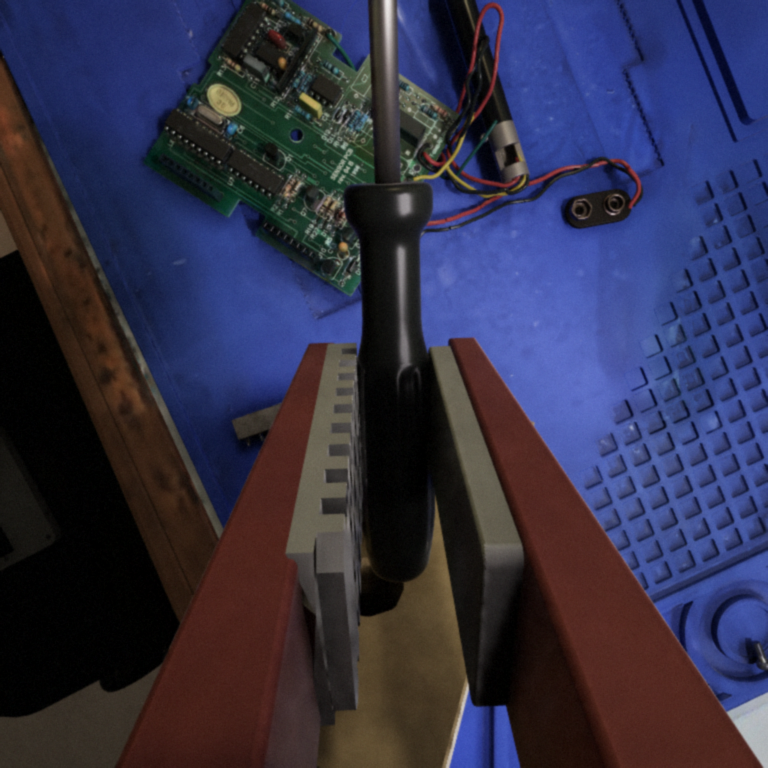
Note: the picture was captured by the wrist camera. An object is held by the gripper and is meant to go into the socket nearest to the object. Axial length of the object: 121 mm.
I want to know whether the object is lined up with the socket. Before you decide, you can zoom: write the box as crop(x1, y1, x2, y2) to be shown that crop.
crop(200, 350, 600, 750)
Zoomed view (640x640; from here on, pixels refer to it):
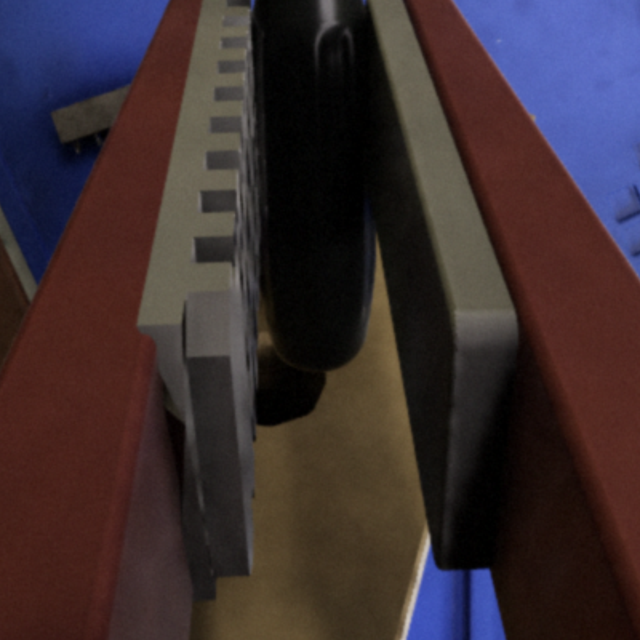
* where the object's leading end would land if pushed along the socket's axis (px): (312, 398)

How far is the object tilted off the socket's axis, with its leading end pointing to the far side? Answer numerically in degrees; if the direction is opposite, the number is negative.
-3.4

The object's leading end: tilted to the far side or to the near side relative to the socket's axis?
near side
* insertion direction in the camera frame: [-0.08, 0.89, 0.45]

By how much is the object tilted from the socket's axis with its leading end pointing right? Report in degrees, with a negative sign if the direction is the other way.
6.5

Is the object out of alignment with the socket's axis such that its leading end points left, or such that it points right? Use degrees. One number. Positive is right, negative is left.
6.5
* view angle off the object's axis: 47.7°
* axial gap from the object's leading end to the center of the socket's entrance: 7.4 mm

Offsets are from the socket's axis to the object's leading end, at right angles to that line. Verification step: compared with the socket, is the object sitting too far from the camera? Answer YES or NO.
NO
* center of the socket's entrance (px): (267, 376)
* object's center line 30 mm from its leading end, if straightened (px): (349, 93)
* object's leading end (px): (318, 347)
